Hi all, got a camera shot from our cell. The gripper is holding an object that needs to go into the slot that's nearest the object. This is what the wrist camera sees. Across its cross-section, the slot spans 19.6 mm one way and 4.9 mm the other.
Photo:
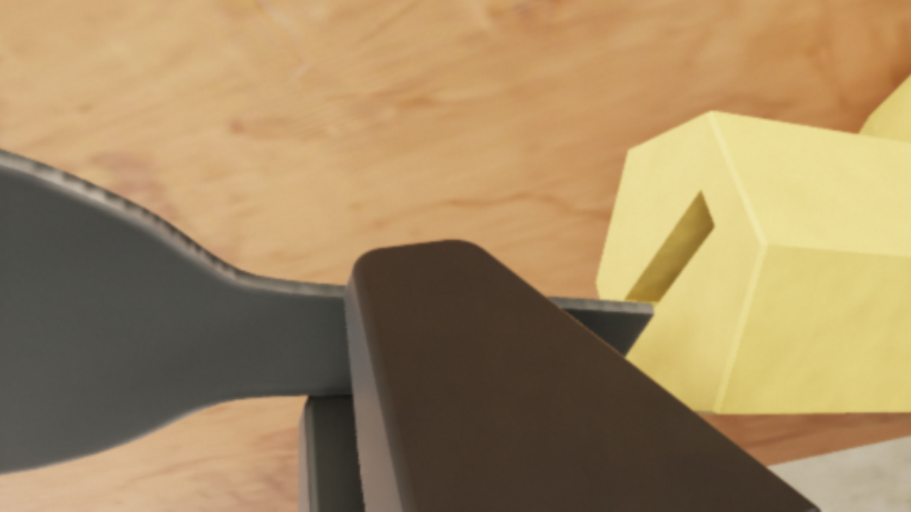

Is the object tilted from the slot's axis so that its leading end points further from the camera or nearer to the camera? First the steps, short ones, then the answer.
If it were straight, the object would be seen about 62° from end-on
It's seen about 65° from end-on
Its rear end leans 65 - 62 = 3° further from the camera, so its leading end points nearer to the camera
=> nearer
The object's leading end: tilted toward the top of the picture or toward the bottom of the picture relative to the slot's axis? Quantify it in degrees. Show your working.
Leading end at (627, 346)
50 mm back along its center line: (49, 342)
If it were straight, that would be at (46, 332)
The difference has a component of 12.0 px toward the bottom of the picture
At about 13.28 px/mm, that's 12.0 / 13.28 = 0.9 mm
Its rear end leans asin(0.9 / 50) = 1° that way, so its leading end points toward the top of the picture
=> up, 1°
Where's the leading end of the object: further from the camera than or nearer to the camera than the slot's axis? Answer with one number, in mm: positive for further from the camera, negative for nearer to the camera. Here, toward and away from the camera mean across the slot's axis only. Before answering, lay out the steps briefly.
Leading end at (627, 346), slot at (665, 266)
Gap along the axis ≈ 5.3 mm
Pushed straight in, it lands at (673, 348)
Its miss has a component of 10.4 px nearer to the camera
Scale that way ≈ 4.83 px/mm
Offset = 10.4 / 4.83 = 2.2 mm
=> -2.2
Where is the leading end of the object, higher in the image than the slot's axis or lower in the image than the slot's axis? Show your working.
Leading end at (627, 346), slot at (665, 266)
Gap along the axis ≈ 5.3 mm
Pushed straight in, it lands at (673, 348)
Its miss has a component of 81.4 px toward the bottom of the picture
Scale that way ≈ 9.67 px/mm
Offset = 81.4 / 9.67 = 8.4 mm
=> lower
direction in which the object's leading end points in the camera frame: [0.91, 0.09, 0.40]
